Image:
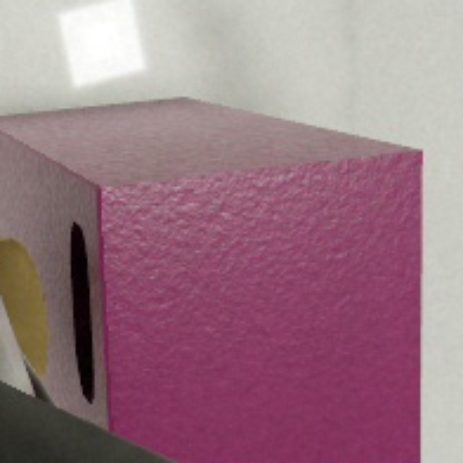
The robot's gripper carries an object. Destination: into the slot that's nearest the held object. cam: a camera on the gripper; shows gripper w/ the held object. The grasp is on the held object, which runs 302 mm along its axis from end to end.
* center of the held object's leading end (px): (43, 313)
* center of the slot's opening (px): (81, 312)
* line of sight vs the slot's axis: 74°
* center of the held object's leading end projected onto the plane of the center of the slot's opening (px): (75, 309)
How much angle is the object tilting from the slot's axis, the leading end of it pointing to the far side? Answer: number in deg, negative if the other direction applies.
-2
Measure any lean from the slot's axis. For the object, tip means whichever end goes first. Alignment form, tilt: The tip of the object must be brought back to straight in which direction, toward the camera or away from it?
The tip must be brought back 2° away from the camera.
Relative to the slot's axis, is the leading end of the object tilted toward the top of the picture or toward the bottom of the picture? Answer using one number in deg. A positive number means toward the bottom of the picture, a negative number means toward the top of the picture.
-1
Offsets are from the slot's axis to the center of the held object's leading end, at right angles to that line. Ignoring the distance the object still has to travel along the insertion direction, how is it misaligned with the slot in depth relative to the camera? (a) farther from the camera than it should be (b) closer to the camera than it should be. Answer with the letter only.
a
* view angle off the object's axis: 78°
